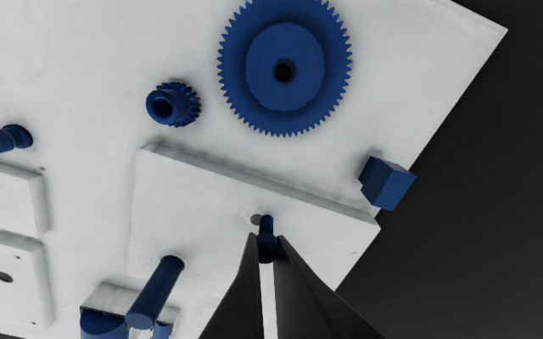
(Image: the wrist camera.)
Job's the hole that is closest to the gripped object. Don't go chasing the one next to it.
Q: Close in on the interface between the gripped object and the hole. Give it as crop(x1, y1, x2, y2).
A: crop(210, 180, 310, 280)
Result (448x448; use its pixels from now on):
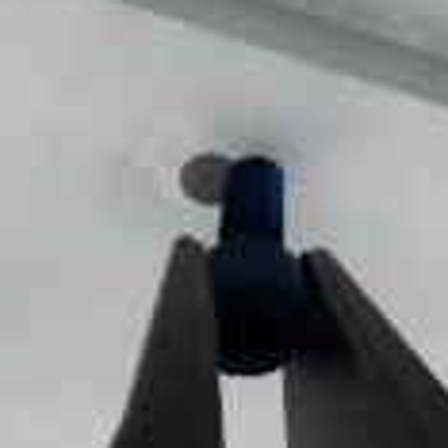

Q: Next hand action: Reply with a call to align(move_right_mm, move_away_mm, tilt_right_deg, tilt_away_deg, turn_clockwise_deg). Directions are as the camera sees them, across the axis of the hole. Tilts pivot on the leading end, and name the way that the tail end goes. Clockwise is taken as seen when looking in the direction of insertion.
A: align(-5.8, 2.3, 0, 5, 0)

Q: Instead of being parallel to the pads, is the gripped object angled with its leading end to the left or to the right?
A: right
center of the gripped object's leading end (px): (254, 179)
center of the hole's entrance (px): (212, 180)
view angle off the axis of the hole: 39°
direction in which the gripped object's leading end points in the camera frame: [0.01, -0.33, 0.94]
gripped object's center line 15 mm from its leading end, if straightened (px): (248, 258)
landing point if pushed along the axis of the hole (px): (255, 171)
